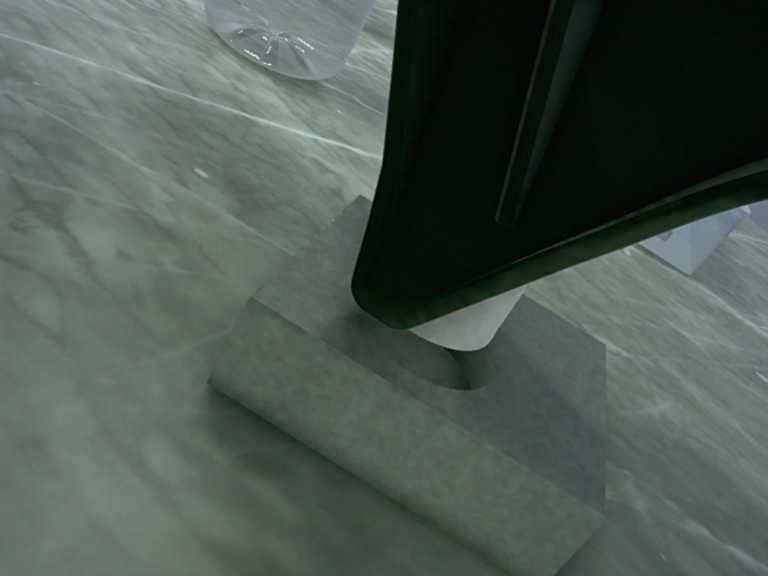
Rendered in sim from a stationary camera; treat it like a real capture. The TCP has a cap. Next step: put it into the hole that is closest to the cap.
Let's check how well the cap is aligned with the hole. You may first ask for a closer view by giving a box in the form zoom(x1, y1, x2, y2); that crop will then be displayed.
zoom(270, 170, 560, 460)
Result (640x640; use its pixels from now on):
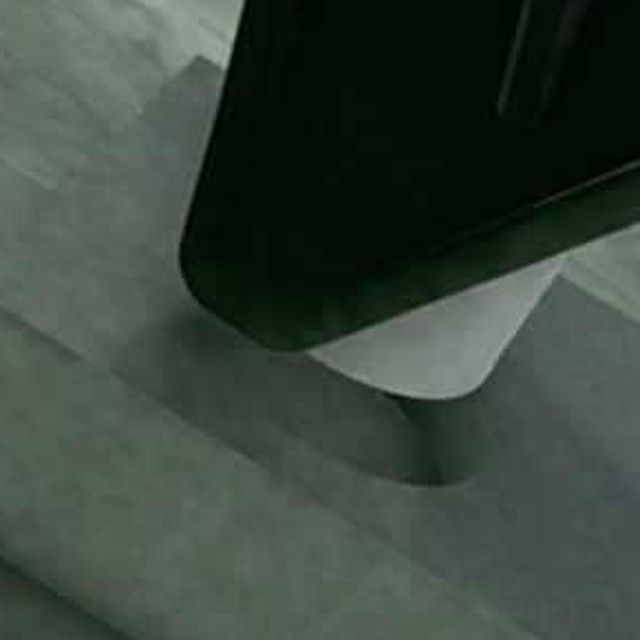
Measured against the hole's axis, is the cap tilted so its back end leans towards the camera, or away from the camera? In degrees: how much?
Towards, 0.8 deg
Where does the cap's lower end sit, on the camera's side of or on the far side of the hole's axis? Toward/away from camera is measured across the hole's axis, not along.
Far side
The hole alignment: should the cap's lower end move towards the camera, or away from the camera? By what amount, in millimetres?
Towards, 7.6 mm
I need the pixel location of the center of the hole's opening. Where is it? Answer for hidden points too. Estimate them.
[345, 359]
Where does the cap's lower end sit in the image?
[351, 286]
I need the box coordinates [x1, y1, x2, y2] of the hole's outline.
[188, 247, 495, 486]
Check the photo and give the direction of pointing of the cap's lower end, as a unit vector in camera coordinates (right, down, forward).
[-0.45, 0.75, 0.48]
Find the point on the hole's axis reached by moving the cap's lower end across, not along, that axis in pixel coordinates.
[359, 337]
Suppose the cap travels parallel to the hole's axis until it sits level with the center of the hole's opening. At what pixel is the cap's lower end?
[337, 307]
